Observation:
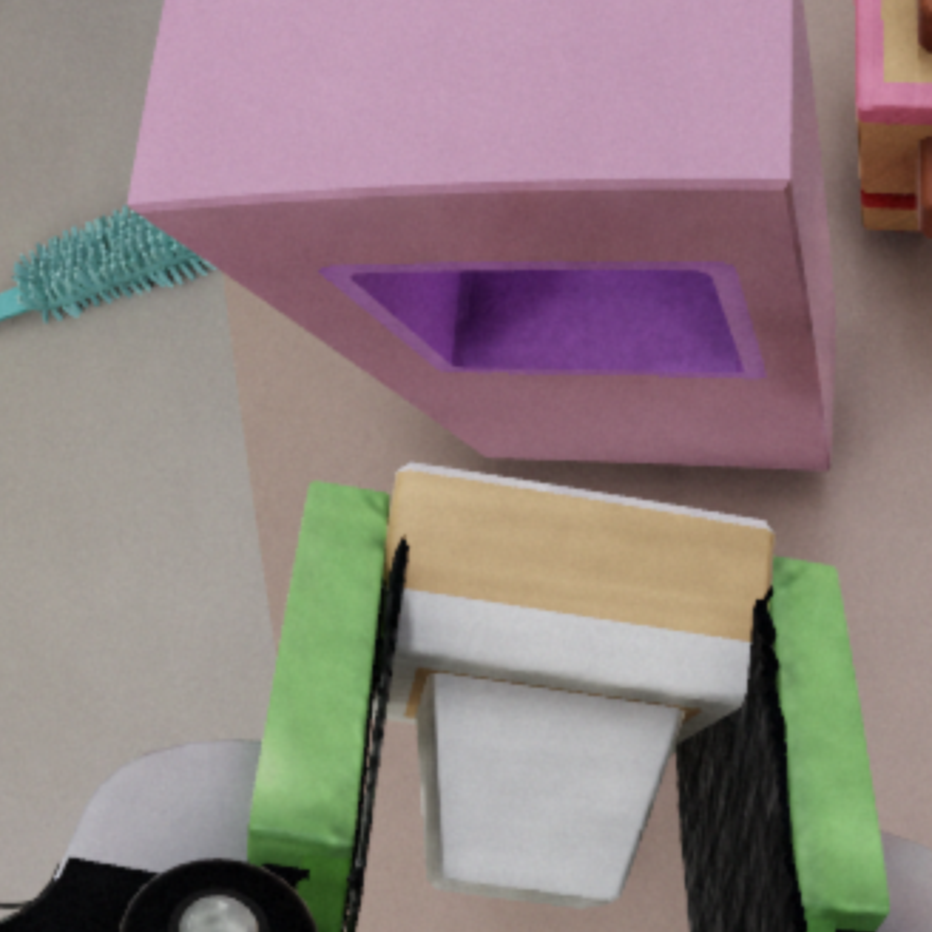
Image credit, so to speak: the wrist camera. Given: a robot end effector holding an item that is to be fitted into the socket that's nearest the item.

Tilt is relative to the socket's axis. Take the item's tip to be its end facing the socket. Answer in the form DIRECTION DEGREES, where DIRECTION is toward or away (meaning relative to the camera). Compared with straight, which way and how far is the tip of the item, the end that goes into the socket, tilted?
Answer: away 11
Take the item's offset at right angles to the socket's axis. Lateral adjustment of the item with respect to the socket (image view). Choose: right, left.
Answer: Left
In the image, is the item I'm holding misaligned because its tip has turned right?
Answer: Yes
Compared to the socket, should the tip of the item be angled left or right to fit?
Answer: Left.
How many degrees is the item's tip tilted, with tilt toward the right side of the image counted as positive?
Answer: 2°
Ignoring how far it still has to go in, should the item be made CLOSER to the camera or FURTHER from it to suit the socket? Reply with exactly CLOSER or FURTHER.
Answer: FURTHER
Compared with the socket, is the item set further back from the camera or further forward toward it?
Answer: Further forward
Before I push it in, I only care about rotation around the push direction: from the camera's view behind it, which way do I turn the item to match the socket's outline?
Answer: Counterclockwise
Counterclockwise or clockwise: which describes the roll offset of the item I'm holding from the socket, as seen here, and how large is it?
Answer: Clockwise, 21°.
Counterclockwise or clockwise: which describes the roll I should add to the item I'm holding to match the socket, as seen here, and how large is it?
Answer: Counterclockwise, 21°.
